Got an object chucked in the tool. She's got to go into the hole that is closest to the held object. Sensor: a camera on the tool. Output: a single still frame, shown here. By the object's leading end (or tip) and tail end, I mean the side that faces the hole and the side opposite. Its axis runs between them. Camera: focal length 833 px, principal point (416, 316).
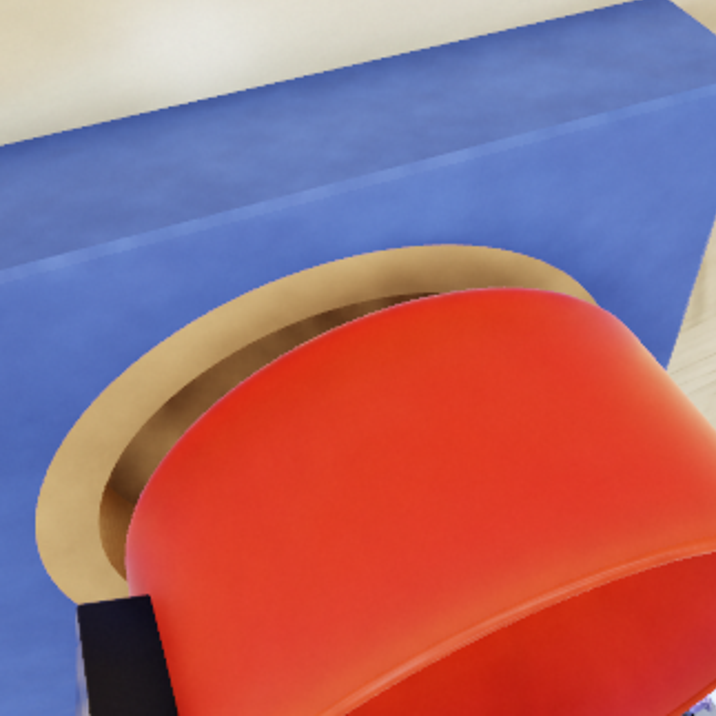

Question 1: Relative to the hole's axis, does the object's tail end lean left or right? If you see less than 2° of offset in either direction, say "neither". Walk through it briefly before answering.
Leading end at (400, 476)
30 mm back along its center line: (500, 695)
If it were straight, that would be at (500, 694)
The difference has a component of 0.7 px left
At about 9.15 px/mm, that's 0.7 / 9.15 = 0.1 mm
Its tail end leans asin(0.1 / 30) = 0° that way
So: neither
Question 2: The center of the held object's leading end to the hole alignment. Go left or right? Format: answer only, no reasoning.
Left
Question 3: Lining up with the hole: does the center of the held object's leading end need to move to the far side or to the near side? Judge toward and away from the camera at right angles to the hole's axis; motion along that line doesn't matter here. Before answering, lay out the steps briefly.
Leading end at (400, 476), hole at (355, 474)
Gap along the axis ≈ 10.4 mm
Pushed straight in, it lands at (373, 418)
Its miss has a component of 43.9 px to the near side
Scale that way ≈ 3.77 px/mm
Offset = 43.9 / 3.77 = 11.6 mm
So: Far side
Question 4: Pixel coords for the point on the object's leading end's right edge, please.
(630, 371)
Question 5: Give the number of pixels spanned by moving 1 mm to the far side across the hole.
3.5
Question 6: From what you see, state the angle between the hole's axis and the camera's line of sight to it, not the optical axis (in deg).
58
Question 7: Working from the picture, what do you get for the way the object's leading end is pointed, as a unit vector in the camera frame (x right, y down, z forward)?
[-0.38, -0.68, 0.63]
